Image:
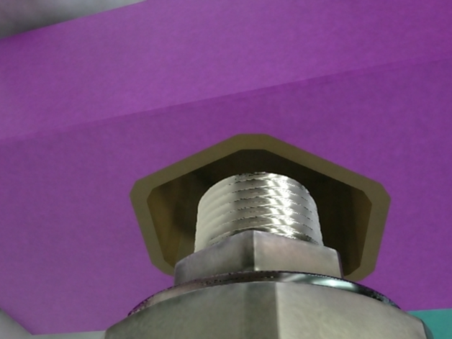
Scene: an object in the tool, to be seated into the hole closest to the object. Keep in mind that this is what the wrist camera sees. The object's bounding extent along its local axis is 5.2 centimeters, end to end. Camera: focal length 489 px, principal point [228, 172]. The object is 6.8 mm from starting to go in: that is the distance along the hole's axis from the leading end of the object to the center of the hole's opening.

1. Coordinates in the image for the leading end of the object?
[256, 209]
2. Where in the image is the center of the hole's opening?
[258, 234]
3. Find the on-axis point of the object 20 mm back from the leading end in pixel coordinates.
[261, 320]
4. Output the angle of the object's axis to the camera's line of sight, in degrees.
52.2 degrees
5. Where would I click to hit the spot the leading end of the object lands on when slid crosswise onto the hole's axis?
[256, 262]
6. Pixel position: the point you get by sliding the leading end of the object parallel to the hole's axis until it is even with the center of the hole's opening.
[258, 180]
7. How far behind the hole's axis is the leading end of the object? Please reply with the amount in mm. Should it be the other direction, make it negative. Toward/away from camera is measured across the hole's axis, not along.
-15.9
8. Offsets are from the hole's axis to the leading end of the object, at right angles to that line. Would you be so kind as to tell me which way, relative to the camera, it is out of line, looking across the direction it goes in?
Toward the camera
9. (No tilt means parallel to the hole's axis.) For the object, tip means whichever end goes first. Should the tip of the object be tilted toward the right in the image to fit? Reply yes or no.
yes
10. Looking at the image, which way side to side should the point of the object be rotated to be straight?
Right
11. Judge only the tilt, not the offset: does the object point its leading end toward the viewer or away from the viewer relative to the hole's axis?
Toward
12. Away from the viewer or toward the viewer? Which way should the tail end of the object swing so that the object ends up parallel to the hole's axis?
Toward
